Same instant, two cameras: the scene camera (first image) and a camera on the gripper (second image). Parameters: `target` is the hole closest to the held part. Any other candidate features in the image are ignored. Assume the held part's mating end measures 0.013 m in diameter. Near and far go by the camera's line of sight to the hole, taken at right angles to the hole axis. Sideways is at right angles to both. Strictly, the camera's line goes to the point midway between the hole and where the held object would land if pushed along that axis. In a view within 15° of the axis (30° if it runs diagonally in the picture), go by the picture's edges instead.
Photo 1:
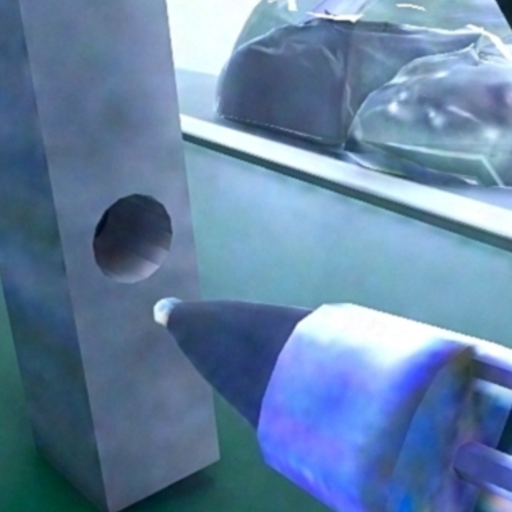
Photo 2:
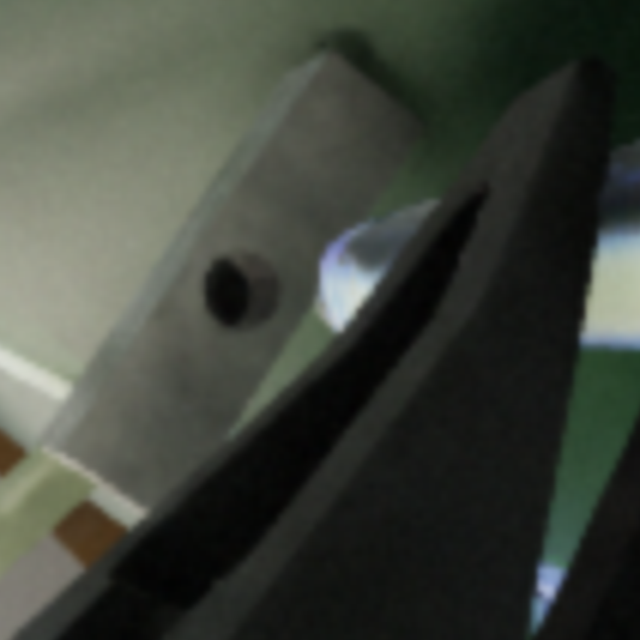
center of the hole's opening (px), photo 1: (133,239)
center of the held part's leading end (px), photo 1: (161,309)
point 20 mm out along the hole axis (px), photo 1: (207,273)
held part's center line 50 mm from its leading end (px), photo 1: (454,451)
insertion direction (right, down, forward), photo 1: [-0.59, -0.26, 0.77]
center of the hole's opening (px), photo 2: (242,290)
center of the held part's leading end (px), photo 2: (323,302)
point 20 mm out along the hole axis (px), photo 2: (275,285)
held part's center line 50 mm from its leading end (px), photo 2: (433,287)
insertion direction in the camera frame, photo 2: [-0.47, 0.19, 0.86]
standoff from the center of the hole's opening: 20 mm
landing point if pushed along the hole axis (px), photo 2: (286,305)
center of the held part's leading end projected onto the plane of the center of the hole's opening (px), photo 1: (89,269)

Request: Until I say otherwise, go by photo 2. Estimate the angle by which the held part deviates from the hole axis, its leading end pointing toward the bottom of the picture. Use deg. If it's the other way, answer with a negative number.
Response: 1

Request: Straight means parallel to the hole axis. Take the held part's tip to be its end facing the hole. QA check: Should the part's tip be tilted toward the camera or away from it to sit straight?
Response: The tip should be tilted 2° toward the camera.

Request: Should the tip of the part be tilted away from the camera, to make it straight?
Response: No

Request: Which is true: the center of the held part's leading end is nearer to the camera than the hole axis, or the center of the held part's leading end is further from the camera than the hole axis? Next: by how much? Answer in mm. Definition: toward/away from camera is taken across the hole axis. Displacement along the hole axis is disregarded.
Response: further, 8 mm

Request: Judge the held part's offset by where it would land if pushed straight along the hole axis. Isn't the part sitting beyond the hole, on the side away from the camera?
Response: Yes

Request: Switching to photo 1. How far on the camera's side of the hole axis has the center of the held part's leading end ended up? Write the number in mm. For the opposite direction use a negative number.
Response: 5

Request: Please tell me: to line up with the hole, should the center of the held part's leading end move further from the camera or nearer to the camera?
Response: further
